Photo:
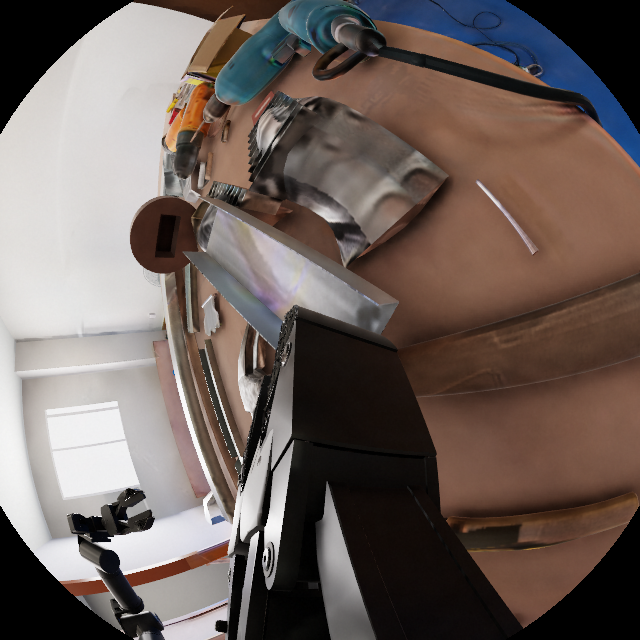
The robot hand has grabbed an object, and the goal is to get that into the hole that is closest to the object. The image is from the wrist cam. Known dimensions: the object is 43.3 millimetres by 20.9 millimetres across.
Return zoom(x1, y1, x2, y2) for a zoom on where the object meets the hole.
zoom(100, 140, 310, 350)
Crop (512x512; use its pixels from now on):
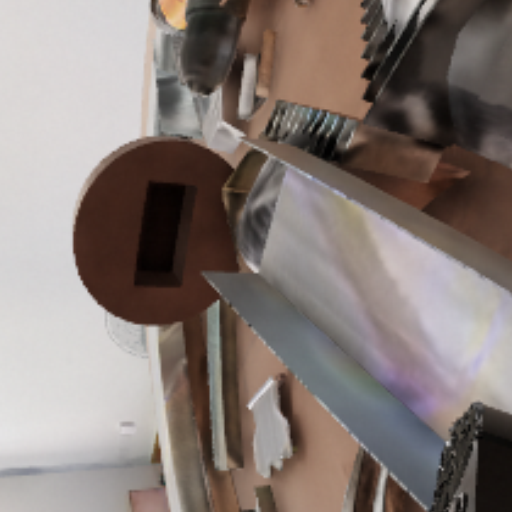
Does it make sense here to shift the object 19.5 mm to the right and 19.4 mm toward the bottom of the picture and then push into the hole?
Not yet. That move goes the wrong way. Swing the object's rear end 5° to the left and 9° toward the top of the picture, pivoting on its leading end. Shift the object 19.5 mm to the left and 19.4 mm toward the bottom of the picture. Then guide it straight in.
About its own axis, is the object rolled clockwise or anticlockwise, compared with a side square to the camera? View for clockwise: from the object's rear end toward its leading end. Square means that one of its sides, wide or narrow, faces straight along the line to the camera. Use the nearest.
anticlockwise
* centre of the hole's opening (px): (164, 235)
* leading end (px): (246, 208)
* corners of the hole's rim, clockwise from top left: (148, 181), (198, 185), (181, 287), (133, 286)
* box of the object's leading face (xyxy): [201, 135, 295, 275]
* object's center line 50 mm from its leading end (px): (322, 266)
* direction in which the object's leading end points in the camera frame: [-0.70, -0.55, 0.46]
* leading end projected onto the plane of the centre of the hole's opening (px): (198, 177)
